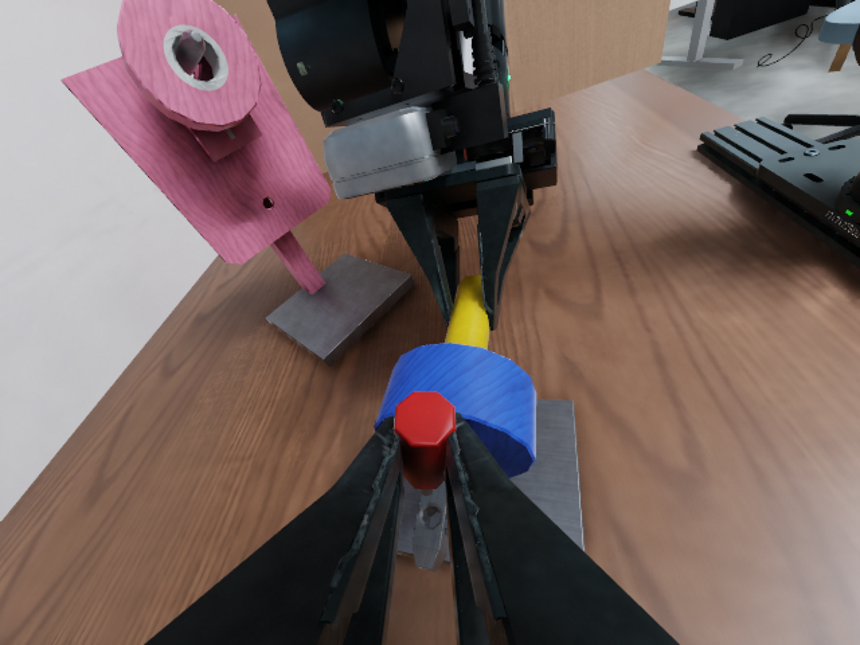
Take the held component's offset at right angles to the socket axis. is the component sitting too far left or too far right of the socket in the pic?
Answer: too far right
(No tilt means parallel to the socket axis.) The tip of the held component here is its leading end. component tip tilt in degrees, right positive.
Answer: -17
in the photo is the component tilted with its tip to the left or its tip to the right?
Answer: left
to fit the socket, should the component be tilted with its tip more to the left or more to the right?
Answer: right
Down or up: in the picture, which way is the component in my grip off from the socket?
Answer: up
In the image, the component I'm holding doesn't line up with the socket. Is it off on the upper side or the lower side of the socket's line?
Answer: upper
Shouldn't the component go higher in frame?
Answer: No
